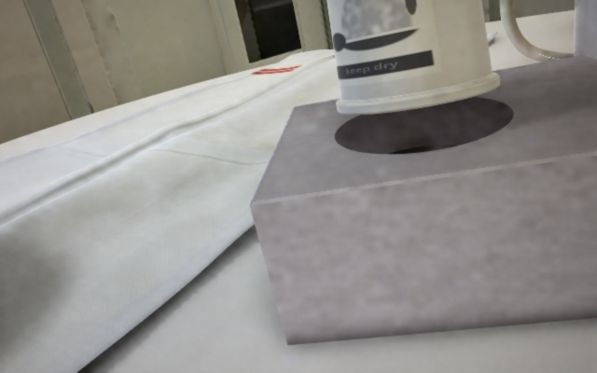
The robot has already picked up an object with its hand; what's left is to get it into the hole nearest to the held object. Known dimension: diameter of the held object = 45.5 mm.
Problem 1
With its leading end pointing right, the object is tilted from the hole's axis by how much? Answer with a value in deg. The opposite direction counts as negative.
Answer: +1
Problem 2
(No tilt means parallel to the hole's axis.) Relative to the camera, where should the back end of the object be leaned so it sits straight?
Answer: Toward the camera
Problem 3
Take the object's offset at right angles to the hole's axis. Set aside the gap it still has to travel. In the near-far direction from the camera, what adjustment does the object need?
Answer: Move it nearer the camera.
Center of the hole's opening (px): (419, 121)
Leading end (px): (415, 98)
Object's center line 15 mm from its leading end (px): (408, 44)
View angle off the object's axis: 83°
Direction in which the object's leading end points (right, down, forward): [0.19, 0.95, 0.25]
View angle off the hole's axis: 73°
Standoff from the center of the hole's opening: 6.3 mm
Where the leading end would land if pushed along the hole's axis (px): (417, 118)
